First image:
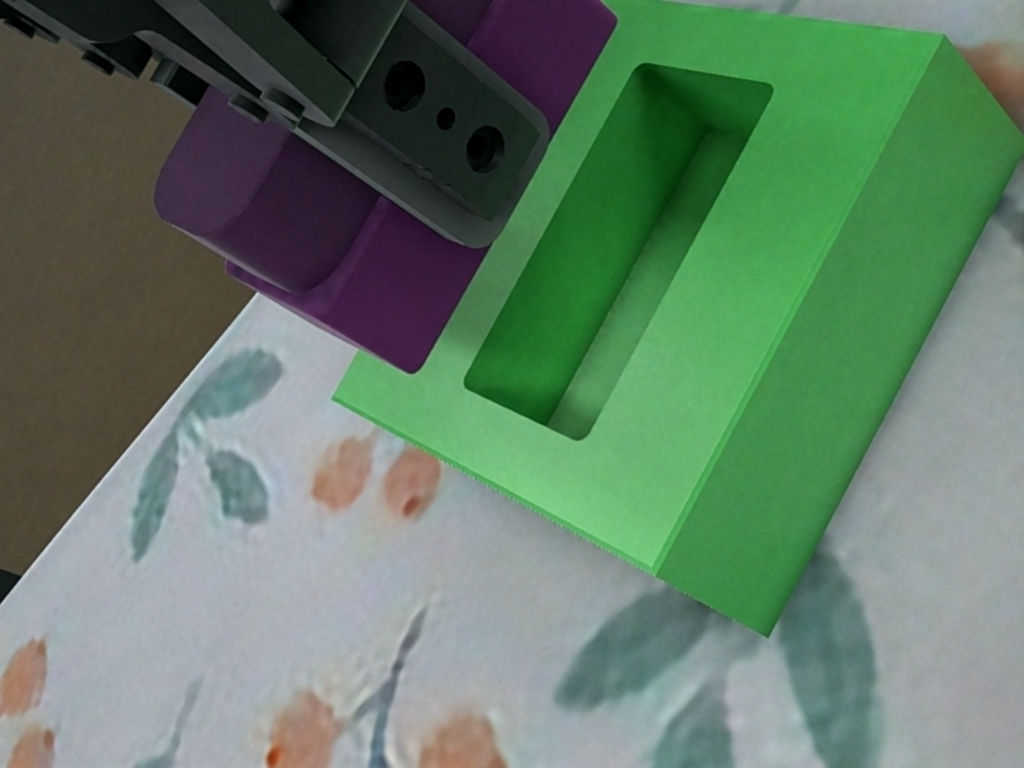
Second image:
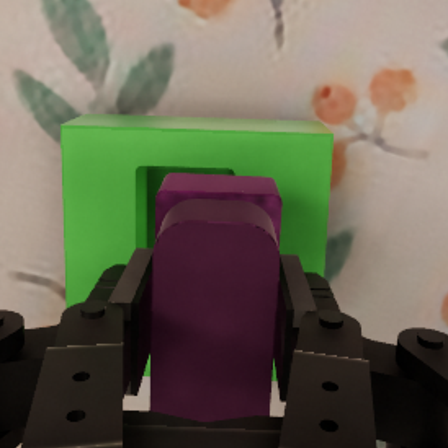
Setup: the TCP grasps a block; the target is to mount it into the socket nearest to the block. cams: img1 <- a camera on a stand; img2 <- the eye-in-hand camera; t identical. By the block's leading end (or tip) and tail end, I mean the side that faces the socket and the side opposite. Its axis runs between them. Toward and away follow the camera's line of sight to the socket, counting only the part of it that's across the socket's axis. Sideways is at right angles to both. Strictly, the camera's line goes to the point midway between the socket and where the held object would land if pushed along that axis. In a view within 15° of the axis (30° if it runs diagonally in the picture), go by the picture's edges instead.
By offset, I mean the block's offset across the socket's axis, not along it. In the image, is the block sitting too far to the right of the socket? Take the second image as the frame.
Yes
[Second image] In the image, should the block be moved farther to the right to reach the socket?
No
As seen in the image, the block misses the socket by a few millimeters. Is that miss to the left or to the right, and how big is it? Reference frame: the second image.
To the right, 10.9 mm
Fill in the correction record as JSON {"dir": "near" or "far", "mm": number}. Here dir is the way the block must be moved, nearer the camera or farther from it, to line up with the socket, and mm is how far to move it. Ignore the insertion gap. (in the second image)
{"dir": "far", "mm": 5.7}
